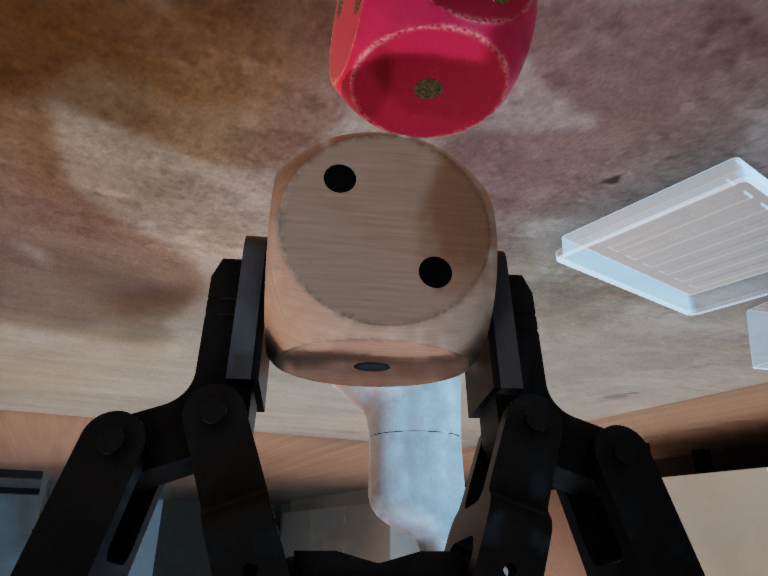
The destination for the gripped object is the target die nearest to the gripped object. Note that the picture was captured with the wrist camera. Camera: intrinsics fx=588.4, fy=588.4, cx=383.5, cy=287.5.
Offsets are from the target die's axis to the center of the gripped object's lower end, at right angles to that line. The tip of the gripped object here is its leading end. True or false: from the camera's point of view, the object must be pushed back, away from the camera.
True
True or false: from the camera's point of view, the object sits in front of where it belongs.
True
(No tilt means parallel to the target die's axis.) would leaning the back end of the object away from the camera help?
no
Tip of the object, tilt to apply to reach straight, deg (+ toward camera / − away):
-2°
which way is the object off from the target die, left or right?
left
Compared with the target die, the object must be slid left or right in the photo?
Right
